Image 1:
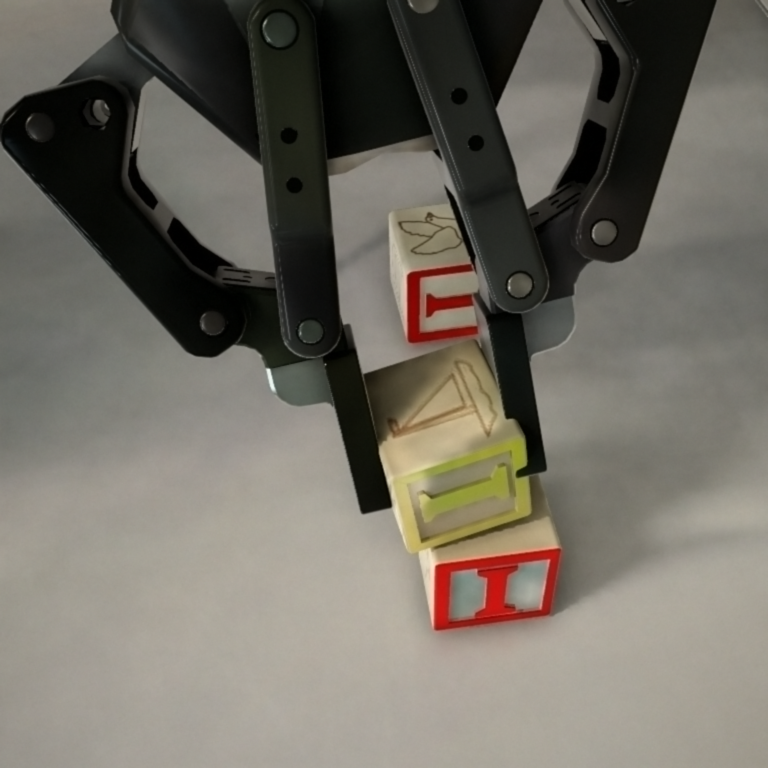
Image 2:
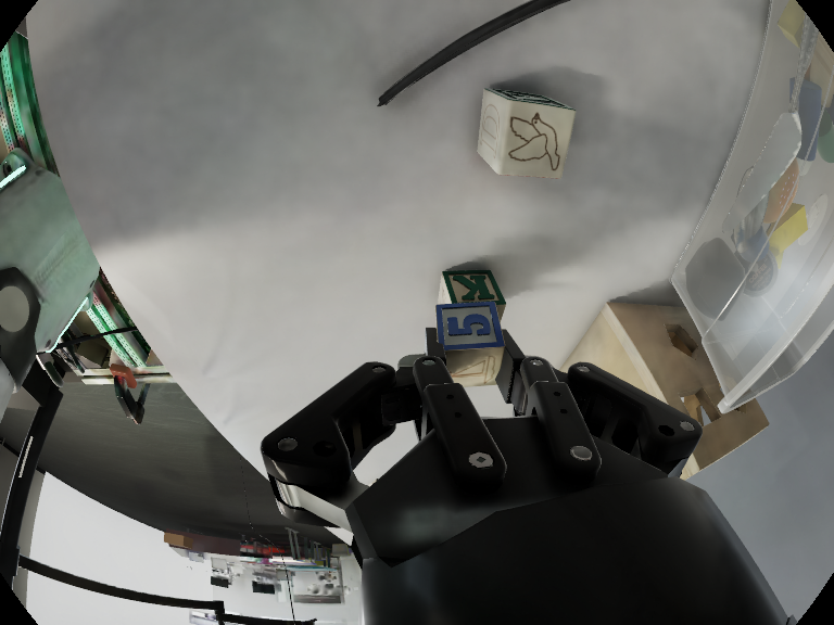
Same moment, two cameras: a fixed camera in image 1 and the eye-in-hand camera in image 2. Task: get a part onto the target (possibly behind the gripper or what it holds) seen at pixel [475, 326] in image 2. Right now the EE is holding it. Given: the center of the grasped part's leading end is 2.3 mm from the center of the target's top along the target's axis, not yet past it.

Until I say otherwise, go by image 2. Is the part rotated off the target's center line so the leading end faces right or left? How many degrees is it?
Right, 7.4°
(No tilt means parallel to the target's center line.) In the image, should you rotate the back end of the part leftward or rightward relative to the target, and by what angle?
Rightward, 7.4°
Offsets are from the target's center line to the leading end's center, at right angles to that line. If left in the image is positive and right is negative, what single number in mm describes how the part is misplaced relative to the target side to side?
+5.1 mm
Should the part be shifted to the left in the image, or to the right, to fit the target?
It should be shifted to the right.
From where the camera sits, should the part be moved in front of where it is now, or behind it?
behind
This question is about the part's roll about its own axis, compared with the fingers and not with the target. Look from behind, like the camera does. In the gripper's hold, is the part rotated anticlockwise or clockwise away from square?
It's rotated anticlockwise by 6.3 degrees.
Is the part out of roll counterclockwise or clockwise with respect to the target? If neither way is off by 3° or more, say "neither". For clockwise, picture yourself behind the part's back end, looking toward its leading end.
Counterclockwise
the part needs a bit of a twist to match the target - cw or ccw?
cw
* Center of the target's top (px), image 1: [485, 502]
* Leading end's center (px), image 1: [449, 483]
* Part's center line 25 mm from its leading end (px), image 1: [437, 417]
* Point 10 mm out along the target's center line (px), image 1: [487, 476]
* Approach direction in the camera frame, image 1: [0.03, 0.69, 0.73]
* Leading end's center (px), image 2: [464, 323]
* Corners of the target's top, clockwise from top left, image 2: [452, 306], [507, 303], [494, 342], [445, 346]
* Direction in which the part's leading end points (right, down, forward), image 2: [0.00, -0.71, 0.70]
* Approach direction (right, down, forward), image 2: [-0.14, -0.70, 0.70]
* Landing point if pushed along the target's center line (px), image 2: [463, 320]
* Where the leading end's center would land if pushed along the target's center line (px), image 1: [449, 489]
